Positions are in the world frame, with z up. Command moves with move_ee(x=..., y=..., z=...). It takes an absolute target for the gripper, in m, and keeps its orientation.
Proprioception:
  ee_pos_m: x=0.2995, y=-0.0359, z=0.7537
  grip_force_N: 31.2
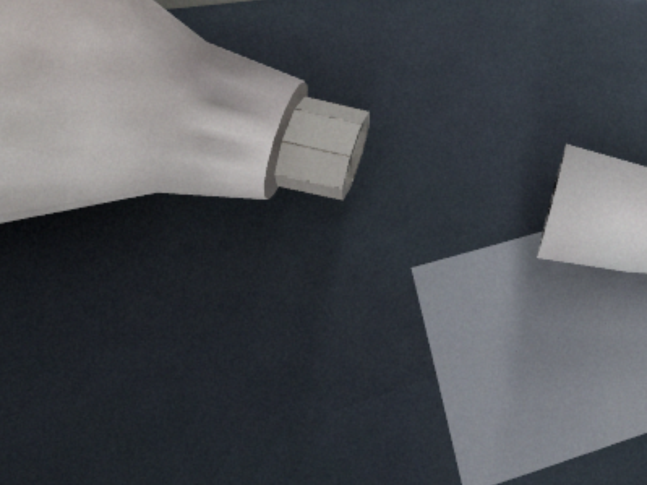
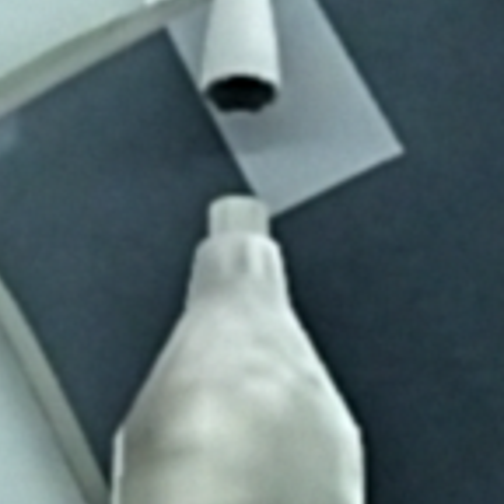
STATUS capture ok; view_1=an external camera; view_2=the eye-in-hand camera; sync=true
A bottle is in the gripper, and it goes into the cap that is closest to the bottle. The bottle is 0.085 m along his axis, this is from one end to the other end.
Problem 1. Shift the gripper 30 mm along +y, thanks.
move_ee(x=0.2995, y=-0.0059, z=0.7537)
